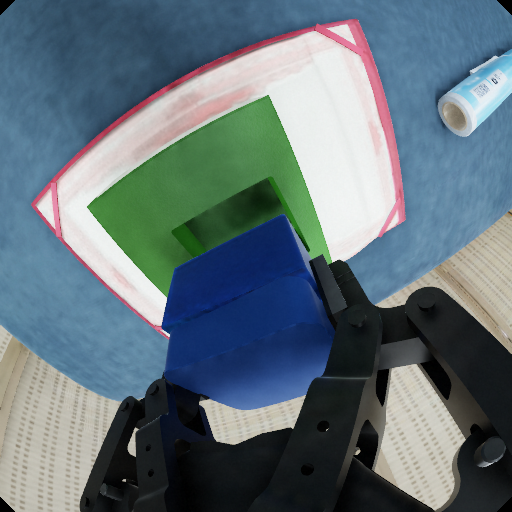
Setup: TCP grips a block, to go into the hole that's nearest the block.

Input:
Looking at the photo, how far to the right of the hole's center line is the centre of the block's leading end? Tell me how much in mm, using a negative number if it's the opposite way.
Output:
-1.9
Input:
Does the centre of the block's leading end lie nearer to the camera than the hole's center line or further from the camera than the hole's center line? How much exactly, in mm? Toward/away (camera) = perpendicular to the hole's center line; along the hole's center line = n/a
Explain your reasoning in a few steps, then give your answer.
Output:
Leading end at (255, 278), hole at (246, 241)
Gap along the axis ≈ 29.5 mm
Pushed straight in, it lands at (245, 249)
Its miss has a component of 6.8 px further from the camera
Scale that way ≈ 1.34 px/mm
Offset = 6.8 / 1.34 = 5.1 mm
Answer: 5.1 mm further
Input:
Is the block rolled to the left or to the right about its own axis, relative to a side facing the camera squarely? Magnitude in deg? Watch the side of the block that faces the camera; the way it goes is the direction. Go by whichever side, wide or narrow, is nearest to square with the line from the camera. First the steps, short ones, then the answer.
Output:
Across its leading end, its midline runs from (205, 299) to (311, 253)
Square to the camera, that would run from (196, 285) to (314, 270)
So it's rolled about 22° to the left
Answer: 22° left
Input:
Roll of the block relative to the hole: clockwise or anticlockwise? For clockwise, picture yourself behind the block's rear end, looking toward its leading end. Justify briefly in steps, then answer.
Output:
Across its leading end, its midline runs from (205, 299) to (311, 253)
Matched to the hole, that would run from (204, 298) to (312, 255)
So it's rolled about 3° anticlockwise
Answer: anticlockwise
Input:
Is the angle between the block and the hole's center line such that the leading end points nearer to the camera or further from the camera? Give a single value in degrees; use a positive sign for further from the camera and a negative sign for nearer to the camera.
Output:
-1
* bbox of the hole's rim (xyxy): [170, 172, 310, 296]
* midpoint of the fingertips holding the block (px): (257, 307)
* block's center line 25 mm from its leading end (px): (260, 314)
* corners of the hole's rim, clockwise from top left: (170, 230), (277, 172), (310, 251), (222, 296)
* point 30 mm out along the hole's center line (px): (256, 270)
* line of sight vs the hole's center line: 32°
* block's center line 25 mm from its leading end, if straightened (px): (266, 312)
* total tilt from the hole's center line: 8°
